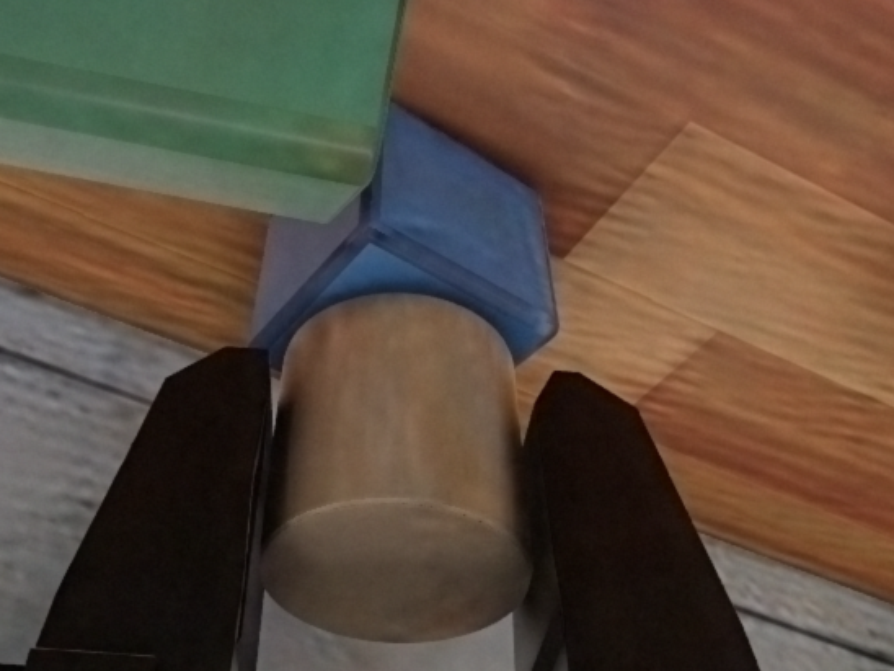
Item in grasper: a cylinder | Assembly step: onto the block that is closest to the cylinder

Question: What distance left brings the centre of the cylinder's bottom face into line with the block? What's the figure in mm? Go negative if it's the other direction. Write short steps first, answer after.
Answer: Leading end at (397, 370), block at (399, 347)
Gap along the axis ≈ 1.9 mm
Pushed straight on, it lands at (398, 359)
Its miss has a component of 1.0 px left
Scale that way ≈ 7.78 px/mm
Offset = 1.0 / 7.78 = 0.1 mm
Answer: -0.1
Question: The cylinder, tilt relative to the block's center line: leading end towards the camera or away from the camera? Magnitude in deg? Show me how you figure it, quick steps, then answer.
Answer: If it were straight, the cylinder would be seen about 49° from end-on
It's seen about 49° from end-on
Its tail end leans 49 - 49 = 0°
Answer: 0°
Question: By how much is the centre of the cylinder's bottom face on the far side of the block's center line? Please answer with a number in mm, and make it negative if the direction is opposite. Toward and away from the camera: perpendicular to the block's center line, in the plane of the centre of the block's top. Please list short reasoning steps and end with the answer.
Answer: Leading end at (397, 370), block at (399, 347)
Gap along the axis ≈ 1.9 mm
Pushed straight on, it lands at (398, 359)
Its miss has a component of 12.2 px away from the camera
Scale that way ≈ 5.21 px/mm
Offset = 12.2 / 5.21 = 2.3 mm
Answer: 2.3
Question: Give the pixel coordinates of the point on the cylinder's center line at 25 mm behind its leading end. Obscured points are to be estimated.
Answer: (394, 548)
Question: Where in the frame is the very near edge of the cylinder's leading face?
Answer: (399, 289)
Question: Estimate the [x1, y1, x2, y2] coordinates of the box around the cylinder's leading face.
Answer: [283, 289, 512, 440]
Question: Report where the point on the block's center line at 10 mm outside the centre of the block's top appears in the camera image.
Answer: (398, 409)
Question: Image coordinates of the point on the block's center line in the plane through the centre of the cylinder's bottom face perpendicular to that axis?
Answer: (399, 358)
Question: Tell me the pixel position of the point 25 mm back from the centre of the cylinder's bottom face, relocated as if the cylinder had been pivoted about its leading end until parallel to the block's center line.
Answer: (393, 547)
